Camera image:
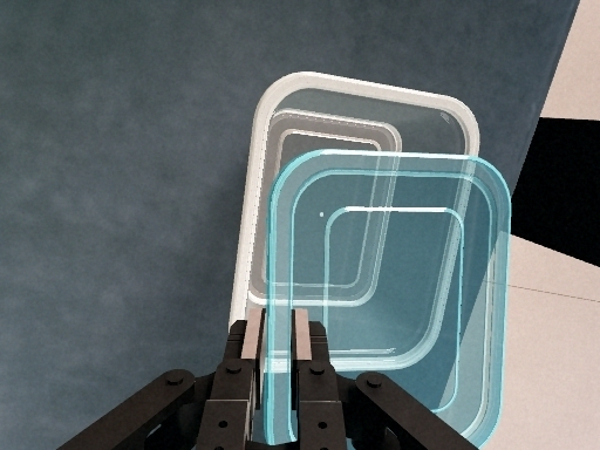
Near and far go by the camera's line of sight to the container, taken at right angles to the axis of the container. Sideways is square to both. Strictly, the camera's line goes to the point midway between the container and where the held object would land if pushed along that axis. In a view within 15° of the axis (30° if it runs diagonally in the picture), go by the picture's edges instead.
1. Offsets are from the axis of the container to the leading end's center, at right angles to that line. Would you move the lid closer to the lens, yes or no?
Yes
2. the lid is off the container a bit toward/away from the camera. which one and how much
away, 24.7 mm
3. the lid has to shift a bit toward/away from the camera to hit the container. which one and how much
toward, 24.7 mm
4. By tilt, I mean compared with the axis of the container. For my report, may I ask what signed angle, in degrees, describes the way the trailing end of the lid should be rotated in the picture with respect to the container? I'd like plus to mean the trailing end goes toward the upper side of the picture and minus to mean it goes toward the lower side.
-7°
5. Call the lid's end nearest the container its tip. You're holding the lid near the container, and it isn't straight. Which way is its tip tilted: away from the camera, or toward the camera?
away
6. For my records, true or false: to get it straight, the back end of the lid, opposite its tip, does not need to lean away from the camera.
False
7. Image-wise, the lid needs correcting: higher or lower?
Higher
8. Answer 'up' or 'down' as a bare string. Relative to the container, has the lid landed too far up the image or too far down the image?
down
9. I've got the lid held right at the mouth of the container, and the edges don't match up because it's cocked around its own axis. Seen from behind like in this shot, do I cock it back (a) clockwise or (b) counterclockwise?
a
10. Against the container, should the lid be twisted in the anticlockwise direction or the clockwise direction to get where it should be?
clockwise
